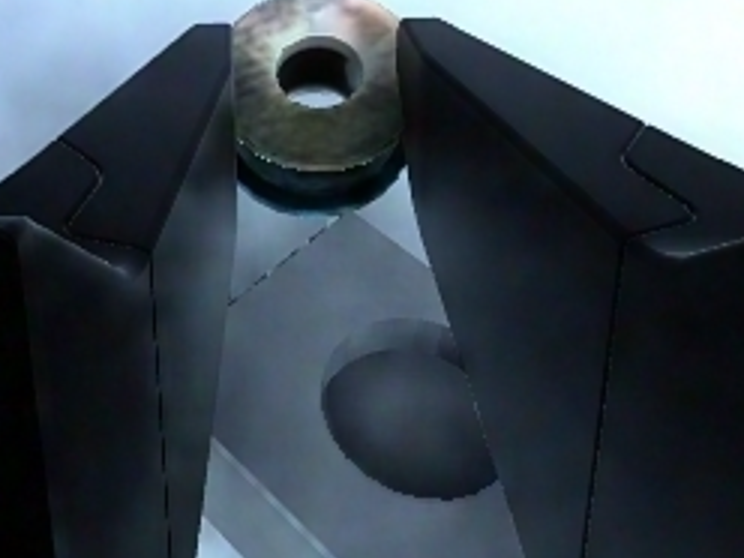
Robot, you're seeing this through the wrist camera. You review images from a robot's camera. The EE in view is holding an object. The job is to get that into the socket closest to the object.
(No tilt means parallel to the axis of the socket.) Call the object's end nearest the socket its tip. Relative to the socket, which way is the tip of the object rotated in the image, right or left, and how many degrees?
Right, 3 degrees
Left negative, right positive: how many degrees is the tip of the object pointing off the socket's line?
3°
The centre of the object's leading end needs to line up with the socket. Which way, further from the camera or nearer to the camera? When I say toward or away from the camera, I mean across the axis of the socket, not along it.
nearer
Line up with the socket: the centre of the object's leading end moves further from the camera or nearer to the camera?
nearer
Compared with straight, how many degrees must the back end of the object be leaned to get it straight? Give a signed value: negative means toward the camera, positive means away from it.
+18°
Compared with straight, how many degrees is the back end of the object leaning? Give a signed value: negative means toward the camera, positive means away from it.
-18°
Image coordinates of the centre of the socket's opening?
(420, 401)
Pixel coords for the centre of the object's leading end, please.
(313, 127)
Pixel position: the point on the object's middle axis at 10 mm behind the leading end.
(312, 80)
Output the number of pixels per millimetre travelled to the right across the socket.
8.5
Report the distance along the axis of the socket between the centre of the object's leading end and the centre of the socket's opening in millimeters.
33 mm
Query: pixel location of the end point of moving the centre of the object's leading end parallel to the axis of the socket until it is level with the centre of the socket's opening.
(291, 313)
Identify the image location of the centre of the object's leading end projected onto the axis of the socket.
(466, 213)
